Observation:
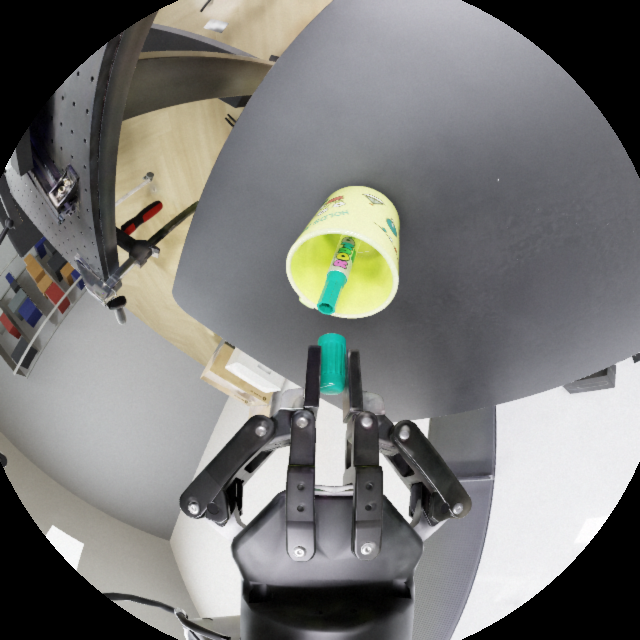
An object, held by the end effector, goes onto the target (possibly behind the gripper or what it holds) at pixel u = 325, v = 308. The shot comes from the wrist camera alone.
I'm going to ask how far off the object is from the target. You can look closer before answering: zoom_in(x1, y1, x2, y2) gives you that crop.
zoom_in(260, 260, 400, 400)
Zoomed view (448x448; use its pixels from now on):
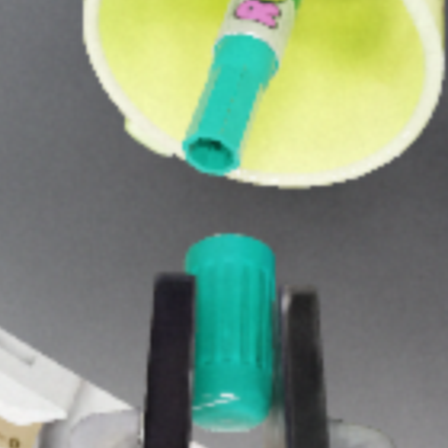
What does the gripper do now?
Tilt the object's back end 13 deg to the left and 3 deg further from the camera, pivoting on its leading end. Move the object 10.2 mm to the left. Then push it straight on.
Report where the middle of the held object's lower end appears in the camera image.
(229, 260)
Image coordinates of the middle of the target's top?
(210, 154)
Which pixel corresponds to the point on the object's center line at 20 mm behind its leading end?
(227, 353)
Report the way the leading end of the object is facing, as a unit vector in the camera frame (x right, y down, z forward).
[0.04, -0.77, 0.63]
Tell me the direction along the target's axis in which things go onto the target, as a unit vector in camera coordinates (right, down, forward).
[0.28, -0.75, 0.60]
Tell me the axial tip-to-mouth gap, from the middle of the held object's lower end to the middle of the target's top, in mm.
23.1
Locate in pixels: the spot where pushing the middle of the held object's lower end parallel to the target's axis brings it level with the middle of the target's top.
(256, 171)
